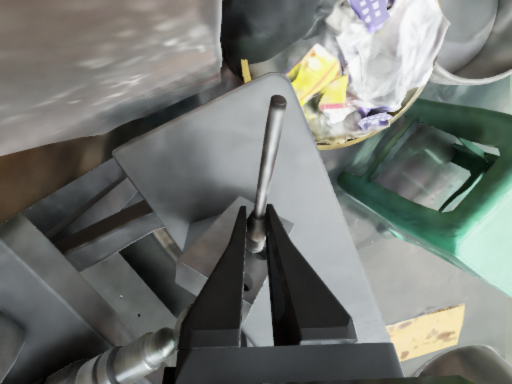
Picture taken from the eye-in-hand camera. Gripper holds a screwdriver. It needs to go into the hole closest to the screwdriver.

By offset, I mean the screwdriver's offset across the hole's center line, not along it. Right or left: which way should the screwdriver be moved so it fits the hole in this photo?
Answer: right
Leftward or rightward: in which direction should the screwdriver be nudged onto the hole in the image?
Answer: Rightward
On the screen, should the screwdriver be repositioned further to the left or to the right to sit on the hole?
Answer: It should be repositioned further to the right.
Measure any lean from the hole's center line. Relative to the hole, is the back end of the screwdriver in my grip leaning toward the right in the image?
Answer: No
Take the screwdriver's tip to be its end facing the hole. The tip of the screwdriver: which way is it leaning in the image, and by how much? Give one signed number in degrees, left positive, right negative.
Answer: -3°
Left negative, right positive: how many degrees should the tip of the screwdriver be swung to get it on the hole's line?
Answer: -3°
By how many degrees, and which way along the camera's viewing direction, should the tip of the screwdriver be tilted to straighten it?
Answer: 21° toward the camera
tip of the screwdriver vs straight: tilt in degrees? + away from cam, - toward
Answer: +21°
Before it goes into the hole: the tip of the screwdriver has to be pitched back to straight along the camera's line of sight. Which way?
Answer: Toward the lens
